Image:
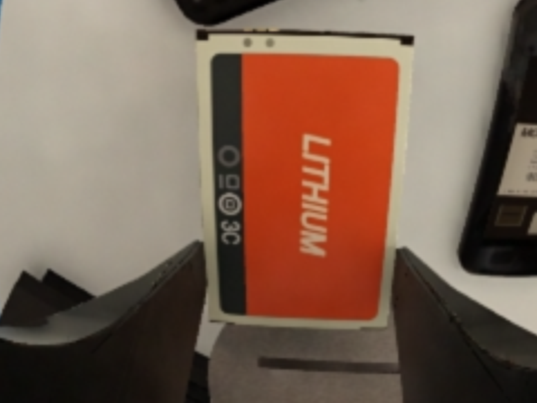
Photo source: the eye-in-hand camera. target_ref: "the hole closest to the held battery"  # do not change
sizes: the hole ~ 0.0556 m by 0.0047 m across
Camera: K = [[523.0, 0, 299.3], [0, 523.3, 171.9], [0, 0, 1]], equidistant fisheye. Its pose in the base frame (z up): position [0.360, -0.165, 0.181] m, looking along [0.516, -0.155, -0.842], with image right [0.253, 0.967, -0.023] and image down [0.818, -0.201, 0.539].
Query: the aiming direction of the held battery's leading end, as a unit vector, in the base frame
[0.94, -0.26, 0.23]
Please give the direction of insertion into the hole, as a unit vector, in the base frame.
[0.96, -0.29, 0.00]
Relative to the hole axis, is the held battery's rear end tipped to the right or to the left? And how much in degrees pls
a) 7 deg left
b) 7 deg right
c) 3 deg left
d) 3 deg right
c
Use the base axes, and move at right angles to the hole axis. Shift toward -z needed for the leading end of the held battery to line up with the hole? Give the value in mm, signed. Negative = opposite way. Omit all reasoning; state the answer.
-1.9
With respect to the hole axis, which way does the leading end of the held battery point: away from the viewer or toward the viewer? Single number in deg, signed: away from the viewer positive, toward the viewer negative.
-13
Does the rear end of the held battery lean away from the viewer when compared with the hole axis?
yes
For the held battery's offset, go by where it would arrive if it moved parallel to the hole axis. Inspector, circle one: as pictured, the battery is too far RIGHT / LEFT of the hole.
Left
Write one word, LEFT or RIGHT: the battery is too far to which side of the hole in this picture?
LEFT
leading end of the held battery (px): x=297, y=323
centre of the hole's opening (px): x=340, y=366
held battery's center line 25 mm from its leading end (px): x=299, y=253
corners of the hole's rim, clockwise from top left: x=258, y=356, x=421, y=363, x=422, y=374, x=256, y=367
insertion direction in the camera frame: [-0.04, 0.84, 0.54]
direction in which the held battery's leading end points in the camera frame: [-0.02, 0.94, 0.34]
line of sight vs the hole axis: 37 deg
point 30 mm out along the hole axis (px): x=350, y=307
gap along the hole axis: 19.6 mm
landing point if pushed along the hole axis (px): x=295, y=360
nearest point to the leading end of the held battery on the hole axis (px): x=346, y=329
